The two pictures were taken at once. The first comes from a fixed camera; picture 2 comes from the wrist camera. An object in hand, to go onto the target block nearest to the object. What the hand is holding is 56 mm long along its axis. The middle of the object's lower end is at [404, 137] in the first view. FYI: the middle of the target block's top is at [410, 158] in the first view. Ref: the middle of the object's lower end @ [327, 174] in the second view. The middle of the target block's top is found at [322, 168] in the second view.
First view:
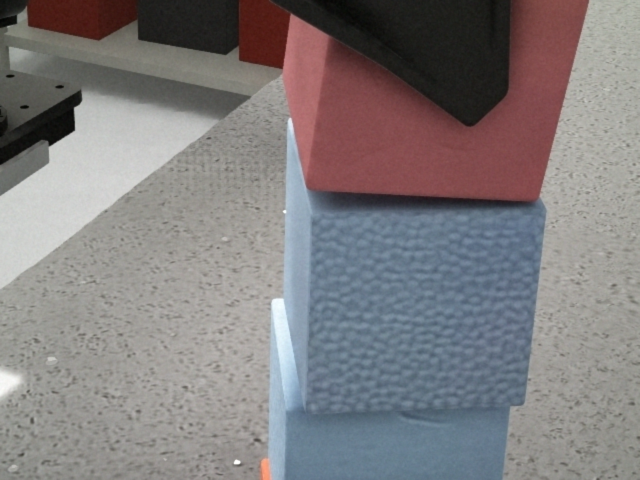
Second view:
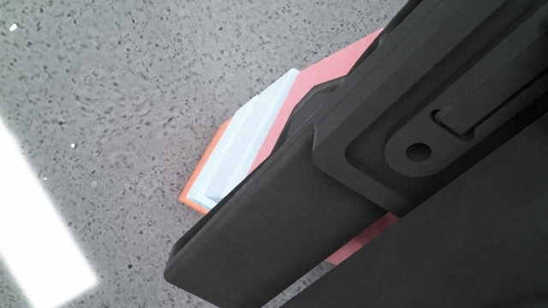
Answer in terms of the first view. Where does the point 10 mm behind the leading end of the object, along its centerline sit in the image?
[411, 101]

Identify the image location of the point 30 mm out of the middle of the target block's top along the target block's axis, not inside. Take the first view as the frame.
[417, 43]

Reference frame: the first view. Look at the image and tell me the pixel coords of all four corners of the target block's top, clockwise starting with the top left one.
[286, 115], [496, 111], [549, 207], [310, 213]

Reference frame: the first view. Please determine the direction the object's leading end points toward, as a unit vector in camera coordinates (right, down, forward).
[-0.14, 0.83, 0.55]

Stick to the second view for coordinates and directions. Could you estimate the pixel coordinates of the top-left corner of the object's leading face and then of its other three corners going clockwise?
[298, 70], [413, 145], [356, 277], [229, 207]

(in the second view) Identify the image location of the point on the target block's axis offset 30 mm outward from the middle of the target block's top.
[352, 165]

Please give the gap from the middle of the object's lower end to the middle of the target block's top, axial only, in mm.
6.1 mm

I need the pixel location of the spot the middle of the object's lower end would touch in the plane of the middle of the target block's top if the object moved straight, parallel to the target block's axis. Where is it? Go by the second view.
[322, 174]

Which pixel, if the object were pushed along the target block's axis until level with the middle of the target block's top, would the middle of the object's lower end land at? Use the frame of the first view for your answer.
[402, 160]

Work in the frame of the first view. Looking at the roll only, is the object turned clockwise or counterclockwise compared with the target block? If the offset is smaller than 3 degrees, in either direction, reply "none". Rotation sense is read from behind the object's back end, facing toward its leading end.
none

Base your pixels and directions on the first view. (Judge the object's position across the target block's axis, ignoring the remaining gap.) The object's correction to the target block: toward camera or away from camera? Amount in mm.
Away from camera, 1.4 mm.

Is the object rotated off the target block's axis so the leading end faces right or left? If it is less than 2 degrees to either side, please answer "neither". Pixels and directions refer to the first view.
Left

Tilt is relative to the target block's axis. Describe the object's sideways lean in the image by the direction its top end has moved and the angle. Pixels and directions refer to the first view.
Right, 7°
